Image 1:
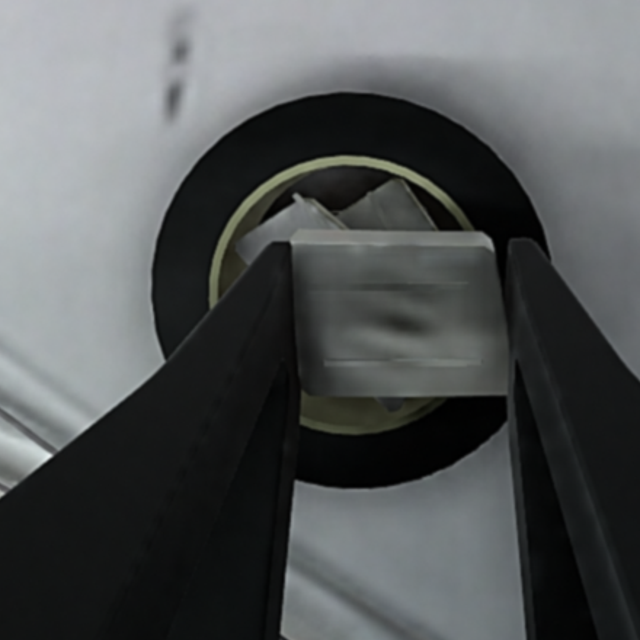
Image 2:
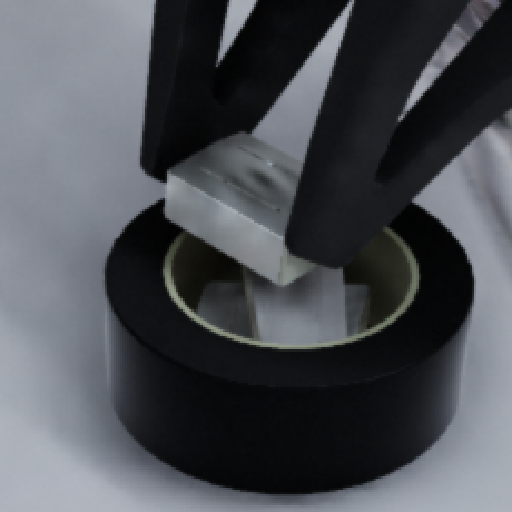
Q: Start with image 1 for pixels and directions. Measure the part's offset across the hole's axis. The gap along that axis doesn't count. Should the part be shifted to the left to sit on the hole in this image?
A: Yes
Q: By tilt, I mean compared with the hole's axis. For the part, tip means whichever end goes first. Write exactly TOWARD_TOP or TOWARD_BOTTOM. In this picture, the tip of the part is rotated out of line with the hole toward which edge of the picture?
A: TOWARD_TOP
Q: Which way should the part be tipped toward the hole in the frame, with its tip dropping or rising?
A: dropping
